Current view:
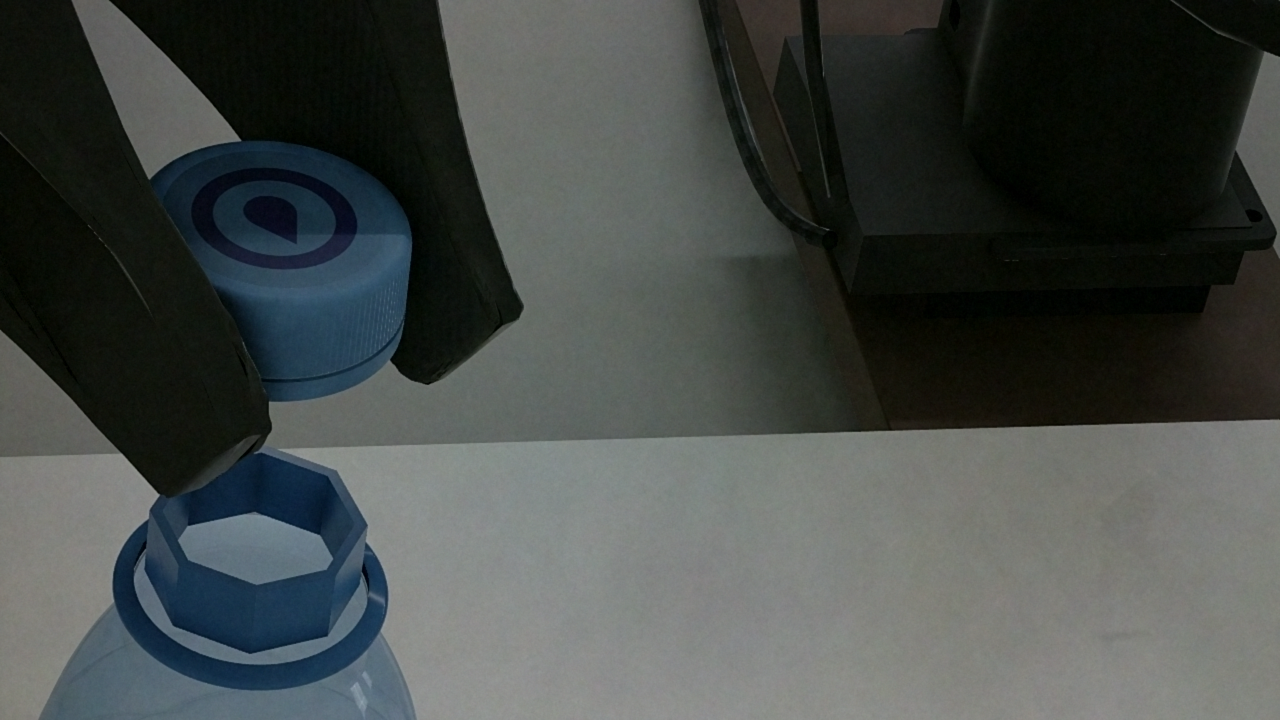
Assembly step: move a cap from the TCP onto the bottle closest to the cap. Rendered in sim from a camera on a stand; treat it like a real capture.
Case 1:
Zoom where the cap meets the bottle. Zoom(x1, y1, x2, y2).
zoom(0, 80, 640, 720)
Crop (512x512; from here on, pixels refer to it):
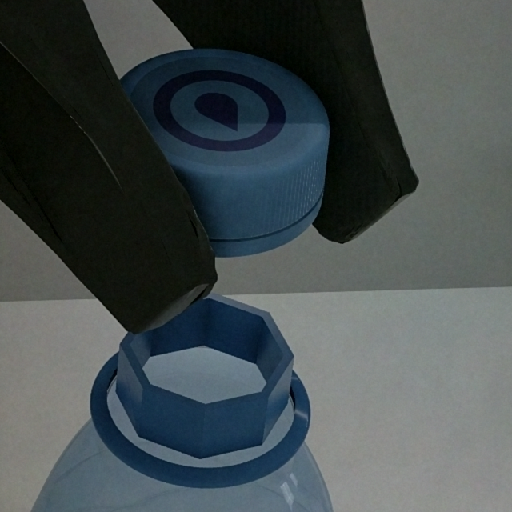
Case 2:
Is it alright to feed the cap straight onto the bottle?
Not yet. Move the cap 2.1 mm right and 2.0 mm to the far side. Then push it straight on.
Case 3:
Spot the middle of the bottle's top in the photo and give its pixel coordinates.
(207, 349)
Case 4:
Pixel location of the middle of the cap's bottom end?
(210, 185)
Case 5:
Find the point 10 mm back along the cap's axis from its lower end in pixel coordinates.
(217, 129)
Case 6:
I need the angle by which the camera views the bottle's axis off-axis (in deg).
47
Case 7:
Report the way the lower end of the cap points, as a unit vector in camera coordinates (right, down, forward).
[-0.16, 0.77, 0.62]
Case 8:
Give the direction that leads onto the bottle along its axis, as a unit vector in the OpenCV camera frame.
[-0.15, 0.75, 0.65]
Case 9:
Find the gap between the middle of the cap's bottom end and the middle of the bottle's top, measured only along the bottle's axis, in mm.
33.1
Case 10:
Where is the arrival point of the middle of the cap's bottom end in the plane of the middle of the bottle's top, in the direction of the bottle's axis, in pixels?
(191, 357)
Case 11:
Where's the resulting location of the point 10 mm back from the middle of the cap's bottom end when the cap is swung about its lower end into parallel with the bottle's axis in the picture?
(216, 130)
